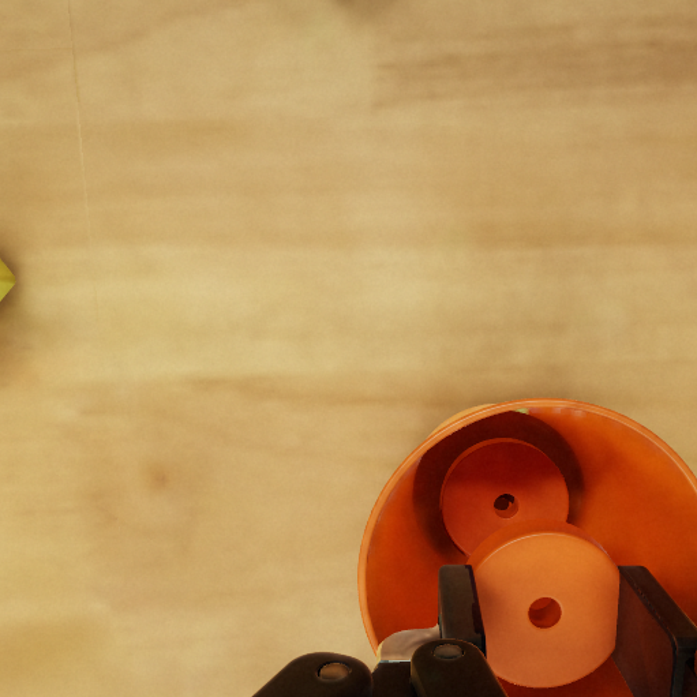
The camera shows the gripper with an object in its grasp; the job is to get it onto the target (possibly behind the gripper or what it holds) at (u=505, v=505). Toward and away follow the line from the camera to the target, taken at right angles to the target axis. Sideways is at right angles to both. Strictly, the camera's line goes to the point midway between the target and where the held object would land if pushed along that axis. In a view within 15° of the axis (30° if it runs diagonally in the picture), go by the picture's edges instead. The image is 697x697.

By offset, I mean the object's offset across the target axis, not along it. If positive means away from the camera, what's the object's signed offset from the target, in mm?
+10.0 mm
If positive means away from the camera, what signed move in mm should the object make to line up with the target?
-10.0 mm
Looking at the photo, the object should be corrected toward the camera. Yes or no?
Yes
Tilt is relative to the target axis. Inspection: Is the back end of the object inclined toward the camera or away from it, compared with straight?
The back end is inclined 4° away from the camera.
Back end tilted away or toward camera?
away
